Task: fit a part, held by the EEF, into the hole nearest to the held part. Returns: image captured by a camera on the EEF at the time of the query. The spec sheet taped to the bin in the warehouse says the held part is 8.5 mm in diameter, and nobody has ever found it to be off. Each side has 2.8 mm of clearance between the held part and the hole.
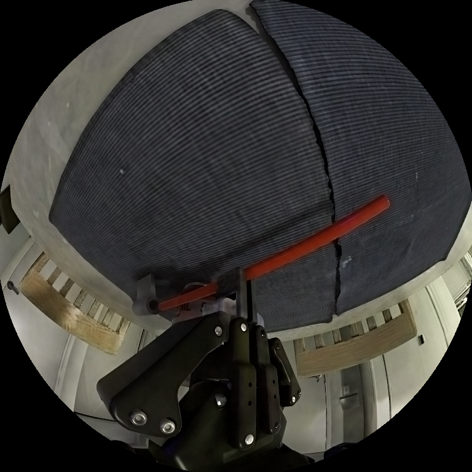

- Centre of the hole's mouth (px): (154, 305)
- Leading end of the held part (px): (161, 306)
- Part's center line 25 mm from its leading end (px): (172, 303)
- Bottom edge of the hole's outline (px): (155, 310)
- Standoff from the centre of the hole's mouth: 11.2 mm
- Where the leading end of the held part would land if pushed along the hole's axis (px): (156, 307)

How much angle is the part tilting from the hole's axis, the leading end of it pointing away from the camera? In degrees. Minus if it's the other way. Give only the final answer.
3

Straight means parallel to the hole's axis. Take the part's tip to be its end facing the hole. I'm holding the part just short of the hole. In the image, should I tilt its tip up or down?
Up

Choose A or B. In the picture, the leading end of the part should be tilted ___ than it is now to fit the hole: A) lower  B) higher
B

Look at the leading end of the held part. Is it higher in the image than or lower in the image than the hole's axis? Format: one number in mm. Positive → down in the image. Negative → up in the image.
3.9

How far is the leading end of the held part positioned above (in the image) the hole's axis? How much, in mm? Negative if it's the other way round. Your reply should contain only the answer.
-3.9
